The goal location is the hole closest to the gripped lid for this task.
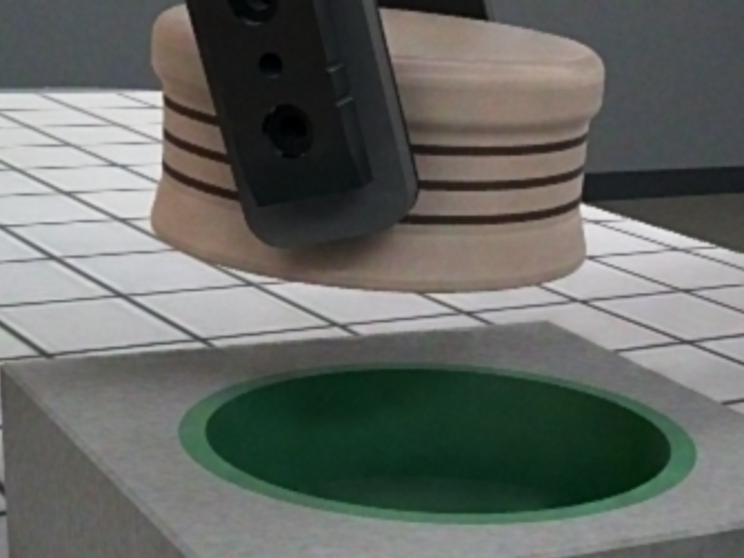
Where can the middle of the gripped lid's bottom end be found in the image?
(371, 238)
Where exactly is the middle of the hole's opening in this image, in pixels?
(441, 432)
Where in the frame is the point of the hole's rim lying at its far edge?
(439, 369)
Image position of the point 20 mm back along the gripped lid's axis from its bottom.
(379, 103)
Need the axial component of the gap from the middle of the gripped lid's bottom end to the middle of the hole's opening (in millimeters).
23 mm
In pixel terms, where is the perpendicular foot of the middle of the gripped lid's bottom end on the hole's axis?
(448, 274)
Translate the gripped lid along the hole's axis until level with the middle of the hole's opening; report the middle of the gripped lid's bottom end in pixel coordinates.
(367, 385)
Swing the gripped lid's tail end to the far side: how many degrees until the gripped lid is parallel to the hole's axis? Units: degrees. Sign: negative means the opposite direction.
1
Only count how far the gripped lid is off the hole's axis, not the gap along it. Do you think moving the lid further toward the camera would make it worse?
No
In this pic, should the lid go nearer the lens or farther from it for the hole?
Nearer
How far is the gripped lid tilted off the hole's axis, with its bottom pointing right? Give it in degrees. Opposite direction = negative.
-2
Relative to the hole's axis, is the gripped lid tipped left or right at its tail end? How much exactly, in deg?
Right, 2°
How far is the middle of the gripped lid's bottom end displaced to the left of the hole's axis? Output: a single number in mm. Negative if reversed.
11
